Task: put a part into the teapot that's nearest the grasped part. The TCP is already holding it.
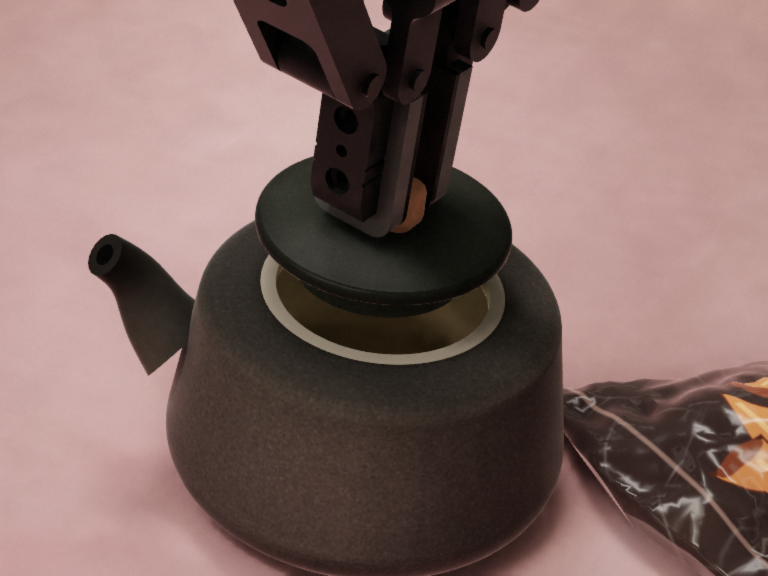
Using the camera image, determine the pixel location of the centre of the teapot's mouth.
(383, 286)

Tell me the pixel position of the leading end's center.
(379, 264)

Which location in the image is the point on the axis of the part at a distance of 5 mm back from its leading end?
(381, 247)

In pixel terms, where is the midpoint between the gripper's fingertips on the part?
(382, 175)

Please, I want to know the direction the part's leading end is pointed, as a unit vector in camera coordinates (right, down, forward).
[-0.10, 0.80, 0.59]

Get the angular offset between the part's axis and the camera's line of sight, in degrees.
54

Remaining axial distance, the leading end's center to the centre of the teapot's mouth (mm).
4 mm

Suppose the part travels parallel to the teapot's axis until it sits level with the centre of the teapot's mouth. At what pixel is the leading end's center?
(377, 276)

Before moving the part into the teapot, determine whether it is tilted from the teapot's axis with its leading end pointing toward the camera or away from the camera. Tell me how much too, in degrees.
0°

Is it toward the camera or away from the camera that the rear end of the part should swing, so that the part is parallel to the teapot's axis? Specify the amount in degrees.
0°

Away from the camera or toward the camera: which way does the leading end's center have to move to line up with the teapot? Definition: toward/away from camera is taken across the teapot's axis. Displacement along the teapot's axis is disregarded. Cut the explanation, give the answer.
toward

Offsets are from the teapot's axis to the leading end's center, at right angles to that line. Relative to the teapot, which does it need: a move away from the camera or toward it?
toward
